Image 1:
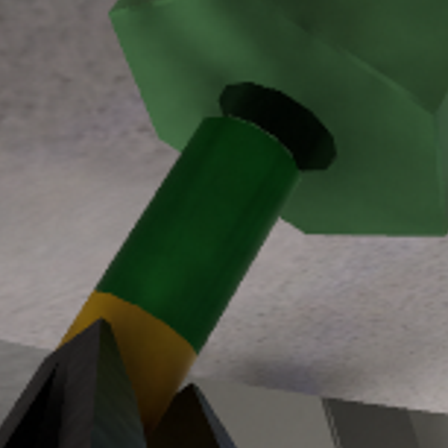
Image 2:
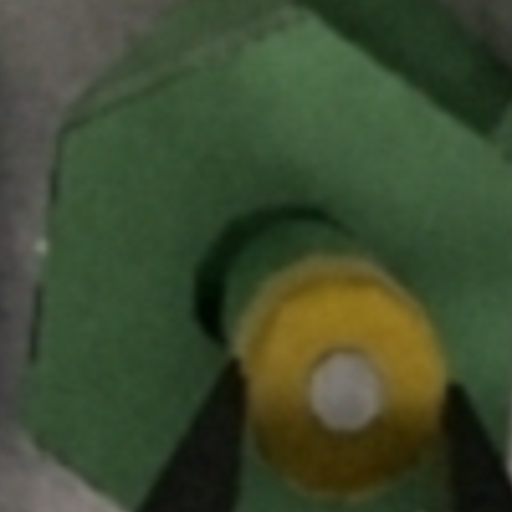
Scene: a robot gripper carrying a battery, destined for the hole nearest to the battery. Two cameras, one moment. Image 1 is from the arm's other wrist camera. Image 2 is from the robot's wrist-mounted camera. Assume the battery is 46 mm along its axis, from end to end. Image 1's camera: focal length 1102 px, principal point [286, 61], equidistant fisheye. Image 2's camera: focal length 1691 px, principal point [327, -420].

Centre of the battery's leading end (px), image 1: [252, 147]
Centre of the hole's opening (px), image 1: [276, 128]
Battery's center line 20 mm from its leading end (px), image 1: [183, 260]
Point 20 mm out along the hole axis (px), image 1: [209, 235]
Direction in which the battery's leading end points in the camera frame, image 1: [0.46, -0.75, 0.48]
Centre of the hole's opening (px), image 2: [283, 299]
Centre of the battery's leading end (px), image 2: [302, 303]
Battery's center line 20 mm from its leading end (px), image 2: [318, 335]
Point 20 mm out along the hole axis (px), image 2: [305, 340]
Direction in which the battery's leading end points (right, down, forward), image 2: [-0.09, 0.26, 0.96]
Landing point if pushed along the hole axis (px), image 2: [296, 294]
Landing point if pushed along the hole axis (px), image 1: [268, 122]
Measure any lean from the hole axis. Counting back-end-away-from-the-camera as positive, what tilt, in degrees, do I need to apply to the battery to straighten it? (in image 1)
-3 degrees
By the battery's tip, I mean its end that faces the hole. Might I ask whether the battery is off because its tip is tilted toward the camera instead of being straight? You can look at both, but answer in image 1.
Yes
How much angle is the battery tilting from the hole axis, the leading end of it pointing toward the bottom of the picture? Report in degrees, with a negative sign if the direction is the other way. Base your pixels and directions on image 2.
2
